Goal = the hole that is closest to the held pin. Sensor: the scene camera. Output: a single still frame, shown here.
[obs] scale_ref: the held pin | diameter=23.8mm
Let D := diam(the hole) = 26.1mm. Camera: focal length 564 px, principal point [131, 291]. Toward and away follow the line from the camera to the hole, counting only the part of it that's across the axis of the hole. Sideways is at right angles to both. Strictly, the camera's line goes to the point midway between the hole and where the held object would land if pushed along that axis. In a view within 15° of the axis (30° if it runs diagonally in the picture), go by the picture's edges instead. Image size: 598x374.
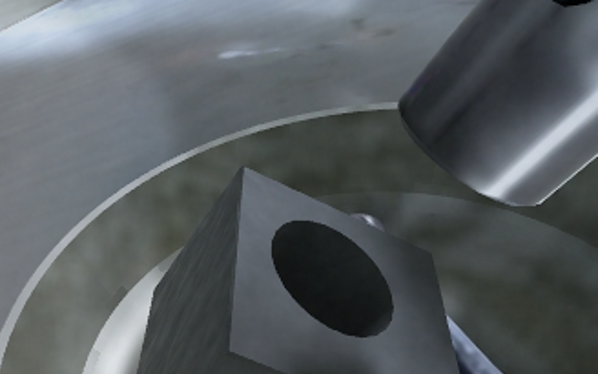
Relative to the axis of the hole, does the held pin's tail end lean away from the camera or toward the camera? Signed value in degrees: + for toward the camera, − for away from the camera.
-3

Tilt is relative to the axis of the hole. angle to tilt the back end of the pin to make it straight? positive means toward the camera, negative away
+3°

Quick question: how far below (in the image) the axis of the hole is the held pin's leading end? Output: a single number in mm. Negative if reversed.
-0.4

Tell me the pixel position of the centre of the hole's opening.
[333, 275]

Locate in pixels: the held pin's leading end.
[464, 151]

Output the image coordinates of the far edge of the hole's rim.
[361, 248]

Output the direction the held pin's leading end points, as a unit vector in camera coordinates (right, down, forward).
[-0.36, 0.61, 0.70]

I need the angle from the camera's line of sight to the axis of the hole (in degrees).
56 deg

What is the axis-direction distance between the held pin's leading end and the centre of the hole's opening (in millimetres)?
30.1 mm

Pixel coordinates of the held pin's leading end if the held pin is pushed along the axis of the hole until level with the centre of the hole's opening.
[332, 273]
